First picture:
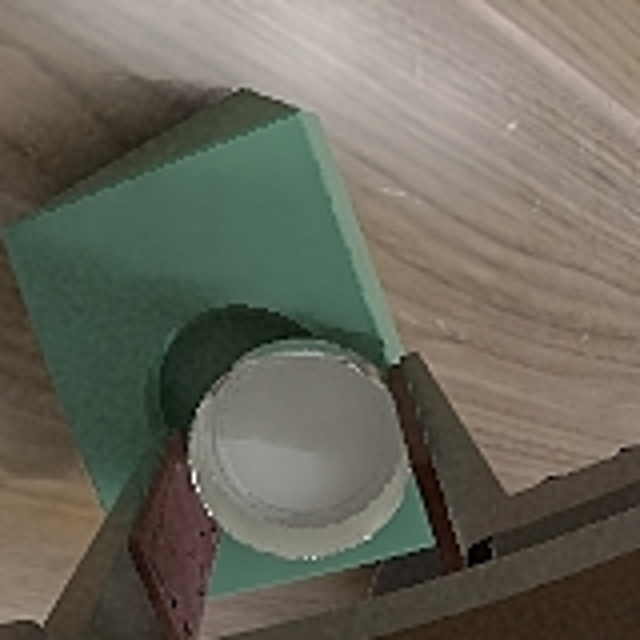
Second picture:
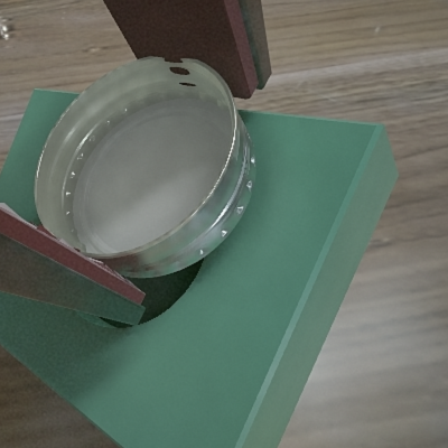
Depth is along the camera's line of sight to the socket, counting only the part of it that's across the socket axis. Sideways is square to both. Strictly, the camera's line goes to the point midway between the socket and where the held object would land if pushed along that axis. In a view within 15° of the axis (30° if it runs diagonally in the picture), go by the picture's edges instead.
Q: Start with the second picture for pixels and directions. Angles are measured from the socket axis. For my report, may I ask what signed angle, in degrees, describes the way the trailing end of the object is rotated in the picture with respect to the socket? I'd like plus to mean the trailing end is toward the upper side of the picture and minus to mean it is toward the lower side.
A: +8°
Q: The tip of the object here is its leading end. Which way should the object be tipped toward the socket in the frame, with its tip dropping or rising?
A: rising
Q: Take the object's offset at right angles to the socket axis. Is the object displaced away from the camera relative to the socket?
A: No
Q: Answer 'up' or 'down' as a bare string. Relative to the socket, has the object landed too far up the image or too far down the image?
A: up
